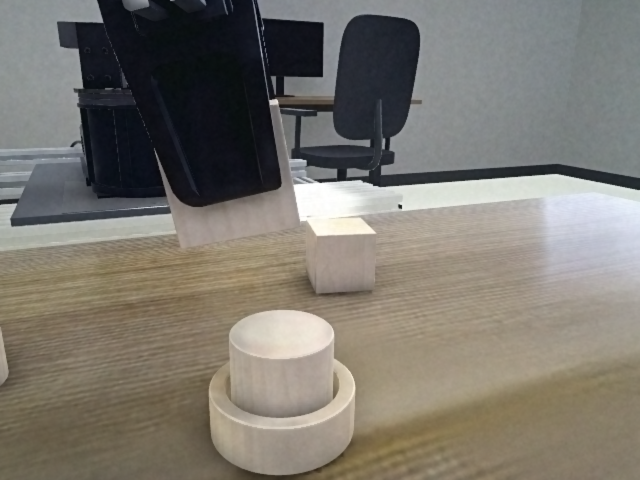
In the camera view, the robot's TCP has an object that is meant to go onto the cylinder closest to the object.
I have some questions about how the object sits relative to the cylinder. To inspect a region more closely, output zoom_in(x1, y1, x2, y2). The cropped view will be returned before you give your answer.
zoom_in(100, 150, 380, 430)
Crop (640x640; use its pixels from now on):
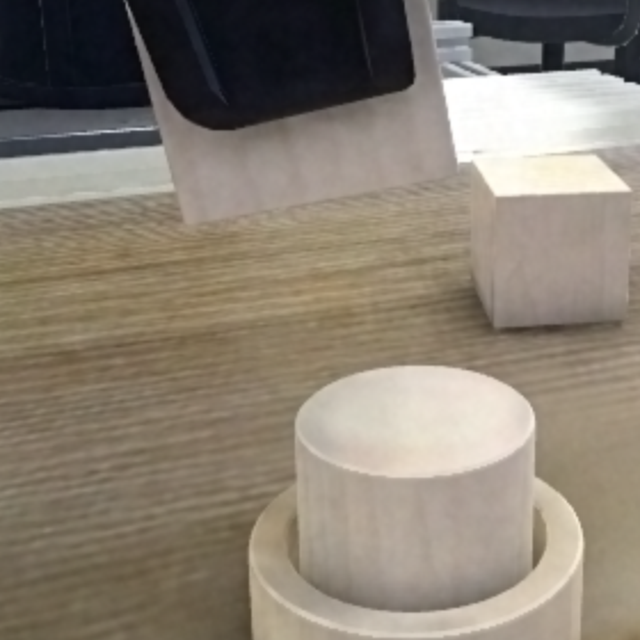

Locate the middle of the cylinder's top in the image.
[415, 413]

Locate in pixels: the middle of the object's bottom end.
[329, 165]

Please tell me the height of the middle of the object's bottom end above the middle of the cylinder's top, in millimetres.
30

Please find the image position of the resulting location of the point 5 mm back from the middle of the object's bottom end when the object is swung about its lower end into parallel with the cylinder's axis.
[328, 123]

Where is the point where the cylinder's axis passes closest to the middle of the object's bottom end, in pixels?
[414, 173]

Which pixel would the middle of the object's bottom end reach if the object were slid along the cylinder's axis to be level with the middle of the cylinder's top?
[336, 400]

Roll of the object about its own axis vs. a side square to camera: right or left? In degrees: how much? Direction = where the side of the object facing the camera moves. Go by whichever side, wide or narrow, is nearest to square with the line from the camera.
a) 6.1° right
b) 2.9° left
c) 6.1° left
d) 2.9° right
c

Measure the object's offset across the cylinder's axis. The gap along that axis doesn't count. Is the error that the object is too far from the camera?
Yes

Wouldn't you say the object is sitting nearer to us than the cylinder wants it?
No

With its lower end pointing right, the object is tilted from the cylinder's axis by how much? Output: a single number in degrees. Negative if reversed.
10.4

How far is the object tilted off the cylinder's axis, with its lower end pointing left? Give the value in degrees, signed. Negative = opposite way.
-10.4

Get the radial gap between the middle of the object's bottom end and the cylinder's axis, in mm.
11
